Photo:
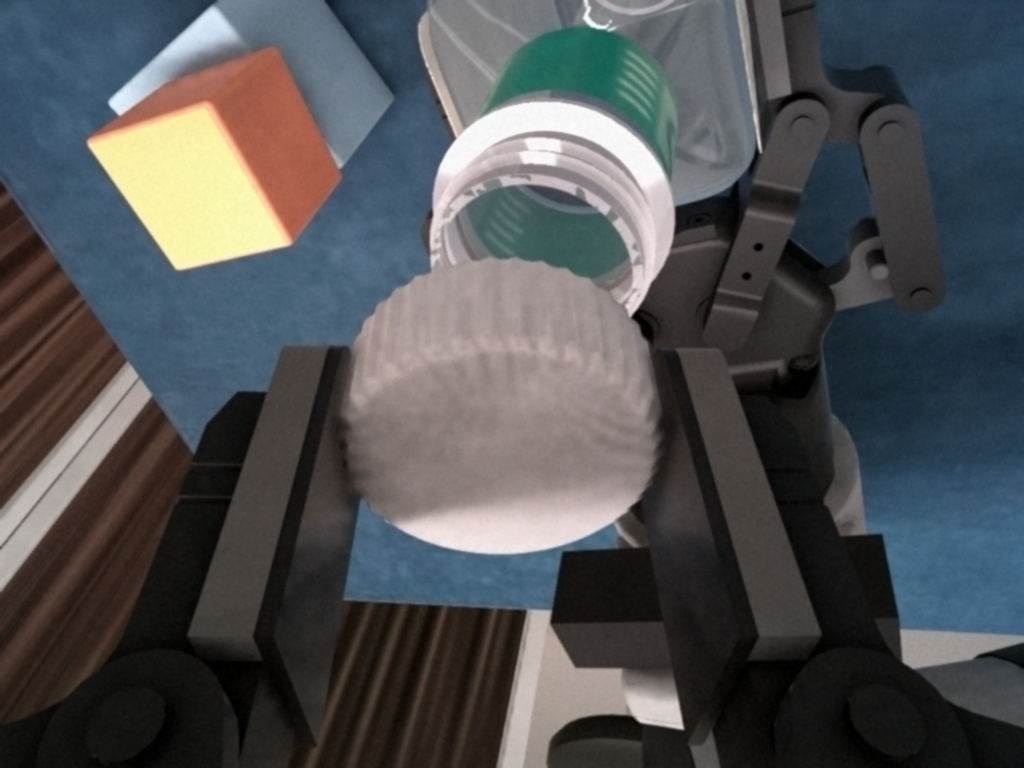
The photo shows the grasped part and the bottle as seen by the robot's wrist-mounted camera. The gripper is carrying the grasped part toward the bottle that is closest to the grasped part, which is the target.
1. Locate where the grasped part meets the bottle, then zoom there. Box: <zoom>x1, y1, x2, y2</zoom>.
<zoom>210, 90, 720, 600</zoom>
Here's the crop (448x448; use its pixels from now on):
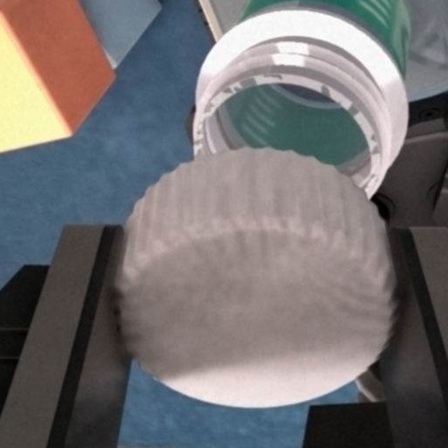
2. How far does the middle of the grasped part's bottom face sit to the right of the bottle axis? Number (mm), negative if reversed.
-0.2
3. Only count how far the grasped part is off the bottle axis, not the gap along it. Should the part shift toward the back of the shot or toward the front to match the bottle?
Toward the front
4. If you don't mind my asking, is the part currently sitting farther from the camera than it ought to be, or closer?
farther
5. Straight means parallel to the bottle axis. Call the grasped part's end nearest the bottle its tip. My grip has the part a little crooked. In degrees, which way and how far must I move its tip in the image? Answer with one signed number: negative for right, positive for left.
-11°
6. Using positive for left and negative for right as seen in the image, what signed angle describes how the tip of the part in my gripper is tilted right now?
11°
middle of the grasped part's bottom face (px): (255, 255)
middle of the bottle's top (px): (285, 162)
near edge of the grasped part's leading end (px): (286, 146)
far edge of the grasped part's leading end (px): (231, 338)
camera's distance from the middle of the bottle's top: 10.6 cm
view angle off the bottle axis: 36 degrees
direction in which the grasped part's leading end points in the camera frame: [-0.01, -0.68, 0.73]
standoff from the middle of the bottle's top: 19.8 mm
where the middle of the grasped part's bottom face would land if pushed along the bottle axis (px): (279, 174)
